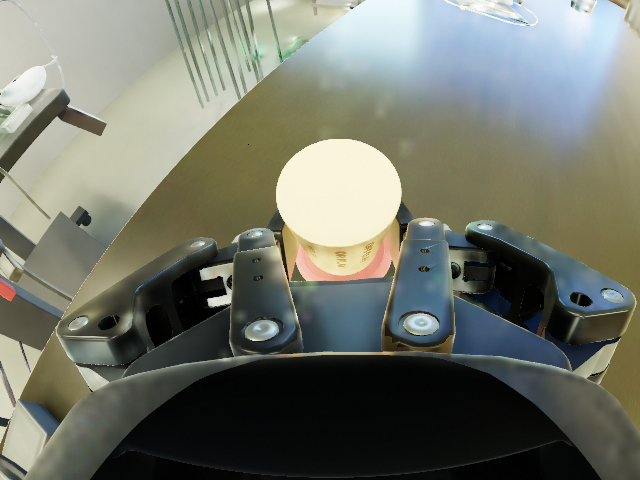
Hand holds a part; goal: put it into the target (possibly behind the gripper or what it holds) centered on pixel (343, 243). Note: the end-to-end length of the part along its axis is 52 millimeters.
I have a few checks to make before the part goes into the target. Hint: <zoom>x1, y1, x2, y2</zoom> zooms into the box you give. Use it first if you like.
<zoom>250, 100, 470, 320</zoom>
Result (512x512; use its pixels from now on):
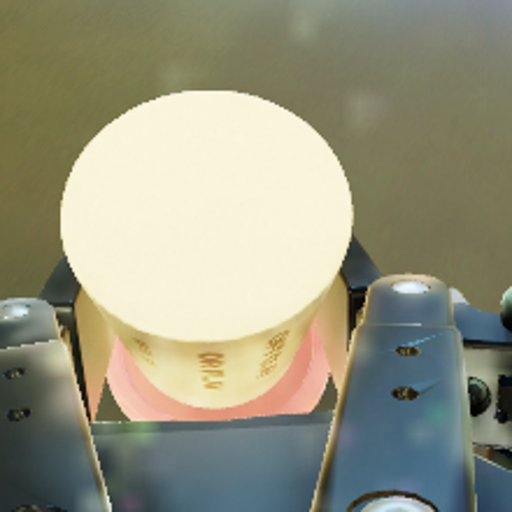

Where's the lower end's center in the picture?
[214, 326]

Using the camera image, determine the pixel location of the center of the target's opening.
[217, 334]

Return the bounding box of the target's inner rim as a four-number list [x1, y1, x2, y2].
[118, 254, 315, 426]

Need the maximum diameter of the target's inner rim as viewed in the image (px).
198

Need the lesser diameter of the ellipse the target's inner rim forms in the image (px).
172

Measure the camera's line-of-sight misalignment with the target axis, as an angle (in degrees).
30

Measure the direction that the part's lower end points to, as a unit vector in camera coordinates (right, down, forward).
[0.09, 0.37, 0.93]

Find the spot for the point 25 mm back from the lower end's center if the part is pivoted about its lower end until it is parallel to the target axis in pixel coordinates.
[210, 260]

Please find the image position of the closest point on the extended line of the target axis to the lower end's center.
[216, 316]

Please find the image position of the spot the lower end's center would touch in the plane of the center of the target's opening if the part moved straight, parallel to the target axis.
[215, 344]

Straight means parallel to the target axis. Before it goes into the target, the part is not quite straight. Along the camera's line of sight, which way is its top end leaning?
Toward the camera

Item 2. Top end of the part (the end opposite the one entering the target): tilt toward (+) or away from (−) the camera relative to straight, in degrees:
9°

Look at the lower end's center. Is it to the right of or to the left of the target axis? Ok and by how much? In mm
0.5 mm left

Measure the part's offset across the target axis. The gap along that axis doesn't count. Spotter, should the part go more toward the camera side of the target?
No
